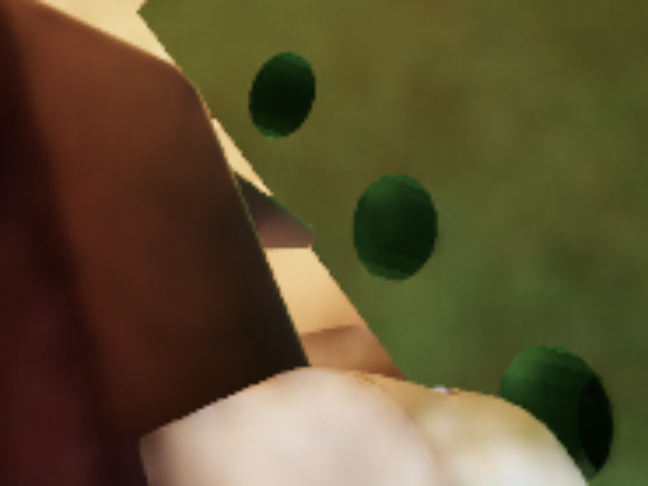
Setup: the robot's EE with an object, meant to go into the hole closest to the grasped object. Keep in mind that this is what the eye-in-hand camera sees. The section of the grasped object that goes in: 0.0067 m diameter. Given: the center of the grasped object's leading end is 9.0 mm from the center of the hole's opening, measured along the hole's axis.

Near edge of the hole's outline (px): (436, 239)
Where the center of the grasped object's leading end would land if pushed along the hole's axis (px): (363, 253)
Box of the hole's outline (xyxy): [352, 173, 437, 281]
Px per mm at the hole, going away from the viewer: 8.7

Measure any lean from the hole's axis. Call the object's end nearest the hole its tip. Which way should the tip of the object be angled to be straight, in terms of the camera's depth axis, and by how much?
Toward the camera, 7°
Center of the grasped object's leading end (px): (307, 236)
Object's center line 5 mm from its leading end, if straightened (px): (272, 225)

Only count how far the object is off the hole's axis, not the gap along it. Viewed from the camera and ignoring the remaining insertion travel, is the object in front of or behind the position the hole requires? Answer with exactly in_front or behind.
behind

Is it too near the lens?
No
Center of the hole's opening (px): (393, 226)
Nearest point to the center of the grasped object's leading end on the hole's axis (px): (338, 207)
